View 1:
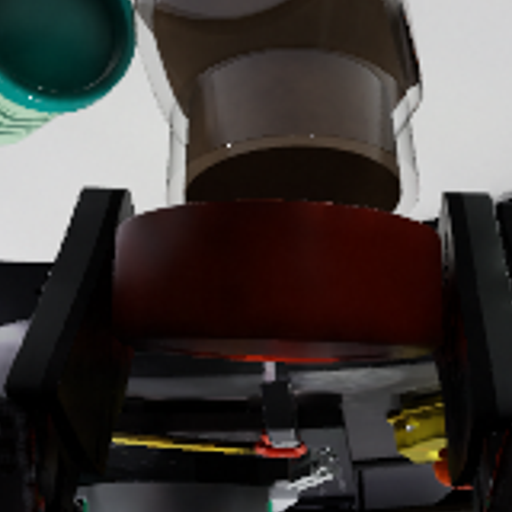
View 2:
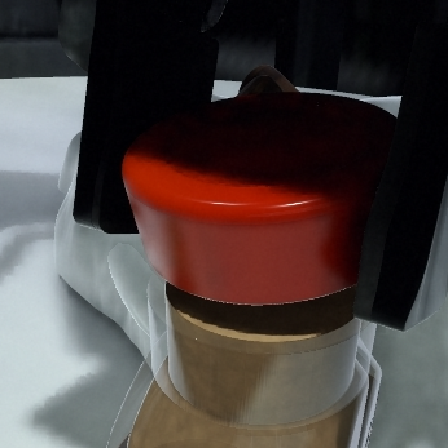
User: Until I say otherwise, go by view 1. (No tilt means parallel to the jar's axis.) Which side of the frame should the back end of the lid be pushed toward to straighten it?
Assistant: Right
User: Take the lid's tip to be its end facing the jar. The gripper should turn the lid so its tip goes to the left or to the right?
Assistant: So the tip goes to the left.
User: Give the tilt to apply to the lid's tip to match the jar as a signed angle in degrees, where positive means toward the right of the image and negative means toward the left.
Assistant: -3°
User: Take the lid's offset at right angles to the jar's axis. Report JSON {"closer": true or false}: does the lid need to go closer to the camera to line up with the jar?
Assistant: {"closer": false}
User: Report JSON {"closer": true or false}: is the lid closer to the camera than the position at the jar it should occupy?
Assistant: {"closer": true}
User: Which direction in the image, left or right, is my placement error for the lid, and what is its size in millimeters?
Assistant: Left, 2.2 mm
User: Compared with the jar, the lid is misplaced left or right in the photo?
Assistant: Left
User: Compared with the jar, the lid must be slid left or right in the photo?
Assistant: Right
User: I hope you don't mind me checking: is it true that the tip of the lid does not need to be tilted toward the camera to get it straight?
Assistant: Yes
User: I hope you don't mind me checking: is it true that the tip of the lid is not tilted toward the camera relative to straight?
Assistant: No
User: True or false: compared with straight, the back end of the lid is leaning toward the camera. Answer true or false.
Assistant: false
